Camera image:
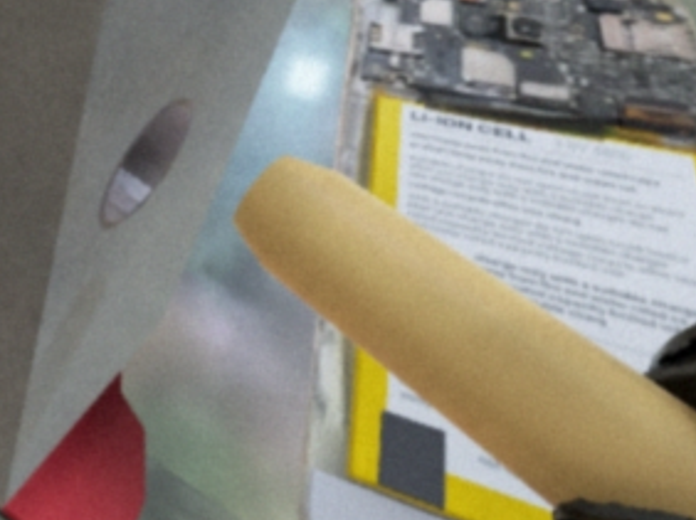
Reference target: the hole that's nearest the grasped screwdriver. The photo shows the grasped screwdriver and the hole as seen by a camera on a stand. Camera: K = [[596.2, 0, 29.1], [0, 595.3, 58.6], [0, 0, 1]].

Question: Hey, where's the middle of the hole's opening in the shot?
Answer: x=148, y=164
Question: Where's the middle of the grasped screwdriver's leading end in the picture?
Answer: x=261, y=190
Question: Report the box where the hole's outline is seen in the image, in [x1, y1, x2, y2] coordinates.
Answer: [105, 105, 187, 221]
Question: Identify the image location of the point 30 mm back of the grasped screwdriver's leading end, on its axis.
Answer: x=571, y=421
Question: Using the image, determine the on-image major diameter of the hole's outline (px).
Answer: 136 px
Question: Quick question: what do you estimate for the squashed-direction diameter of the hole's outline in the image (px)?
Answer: 40 px
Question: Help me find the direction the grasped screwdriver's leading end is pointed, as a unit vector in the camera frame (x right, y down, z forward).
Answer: [-0.62, -0.50, 0.60]
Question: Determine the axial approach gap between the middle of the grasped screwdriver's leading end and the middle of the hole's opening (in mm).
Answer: 12 mm
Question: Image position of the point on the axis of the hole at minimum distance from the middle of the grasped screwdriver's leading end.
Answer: x=238, y=225
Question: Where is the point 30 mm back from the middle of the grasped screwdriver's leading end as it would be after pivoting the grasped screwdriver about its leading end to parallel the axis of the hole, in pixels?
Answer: x=579, y=390
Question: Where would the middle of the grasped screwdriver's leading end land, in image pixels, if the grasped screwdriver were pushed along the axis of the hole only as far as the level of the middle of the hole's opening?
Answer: x=170, y=133
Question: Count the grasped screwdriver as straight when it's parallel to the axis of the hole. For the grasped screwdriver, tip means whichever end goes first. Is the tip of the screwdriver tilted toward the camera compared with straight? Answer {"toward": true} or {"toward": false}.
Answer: {"toward": false}
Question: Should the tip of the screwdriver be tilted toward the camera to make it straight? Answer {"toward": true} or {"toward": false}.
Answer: {"toward": true}
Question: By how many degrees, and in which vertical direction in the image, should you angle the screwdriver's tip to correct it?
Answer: 5° down
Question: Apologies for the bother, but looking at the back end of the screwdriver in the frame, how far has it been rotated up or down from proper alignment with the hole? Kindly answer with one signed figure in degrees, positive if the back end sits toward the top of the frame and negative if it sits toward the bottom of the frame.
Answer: -5°
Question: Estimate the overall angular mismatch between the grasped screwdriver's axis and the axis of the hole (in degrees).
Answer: 8 degrees
